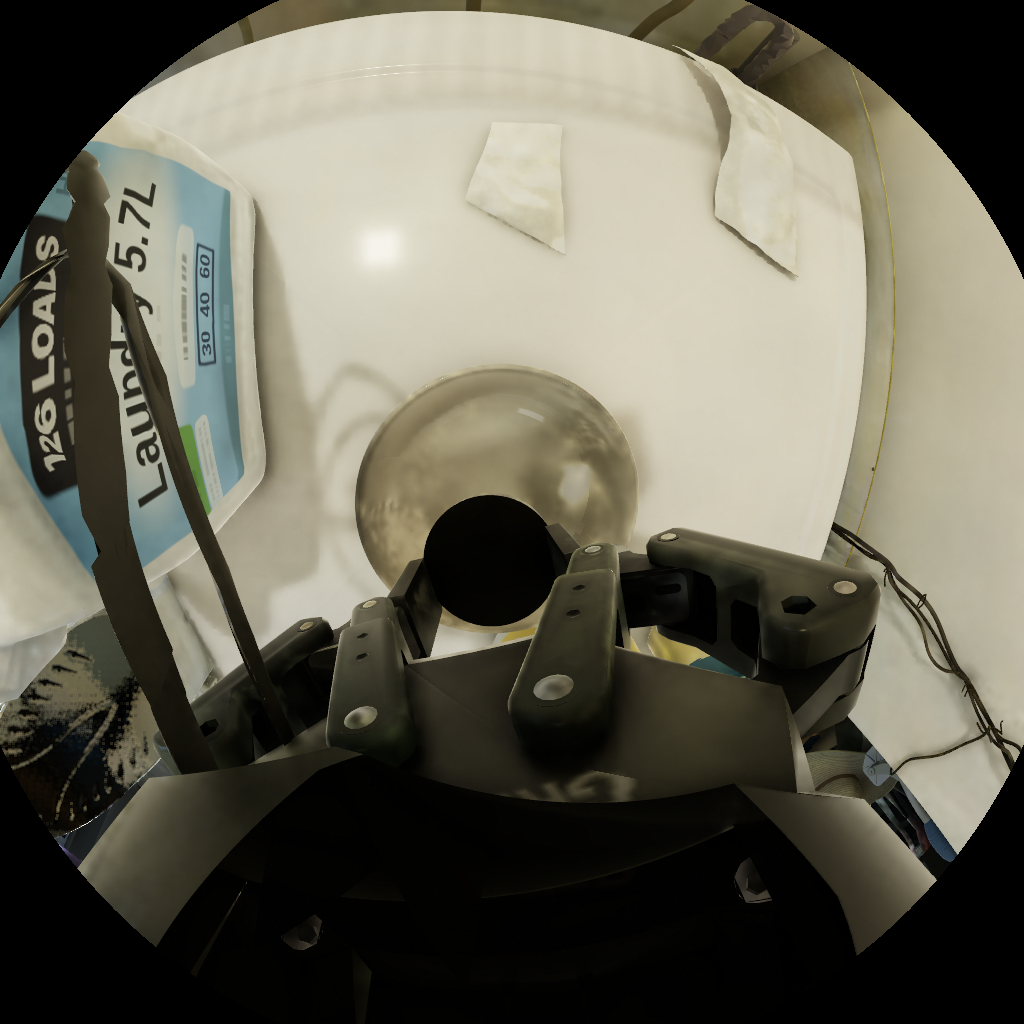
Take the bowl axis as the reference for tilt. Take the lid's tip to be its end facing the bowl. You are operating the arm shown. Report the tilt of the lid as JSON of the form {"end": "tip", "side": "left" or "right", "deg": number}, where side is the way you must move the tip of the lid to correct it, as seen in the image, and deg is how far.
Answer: {"end": "tip", "side": "left", "deg": 3.6}
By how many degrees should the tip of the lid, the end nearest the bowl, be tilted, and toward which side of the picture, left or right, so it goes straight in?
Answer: 3.6° to the left
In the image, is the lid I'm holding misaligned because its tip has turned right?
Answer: Yes
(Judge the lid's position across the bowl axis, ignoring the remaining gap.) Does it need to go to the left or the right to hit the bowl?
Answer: right
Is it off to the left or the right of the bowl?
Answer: left
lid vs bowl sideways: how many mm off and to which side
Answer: 8 mm, left
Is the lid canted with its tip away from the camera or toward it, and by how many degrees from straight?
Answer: Tip away from the camera, 16.7°
